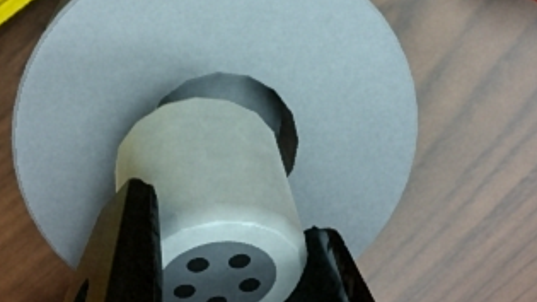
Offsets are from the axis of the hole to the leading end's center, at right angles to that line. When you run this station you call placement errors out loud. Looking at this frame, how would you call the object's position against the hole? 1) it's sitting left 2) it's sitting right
1

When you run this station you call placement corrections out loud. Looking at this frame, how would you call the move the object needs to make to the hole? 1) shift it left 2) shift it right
2

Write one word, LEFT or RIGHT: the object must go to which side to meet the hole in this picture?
RIGHT

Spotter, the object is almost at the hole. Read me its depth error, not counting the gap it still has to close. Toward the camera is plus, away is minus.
+4.6 mm

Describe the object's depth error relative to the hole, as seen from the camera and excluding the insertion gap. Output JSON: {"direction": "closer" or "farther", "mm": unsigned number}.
{"direction": "closer", "mm": 4.6}

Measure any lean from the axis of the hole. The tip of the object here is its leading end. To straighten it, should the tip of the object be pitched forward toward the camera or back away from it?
The tip should be pitched back away from the camera.

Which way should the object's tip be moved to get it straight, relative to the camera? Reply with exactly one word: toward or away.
away
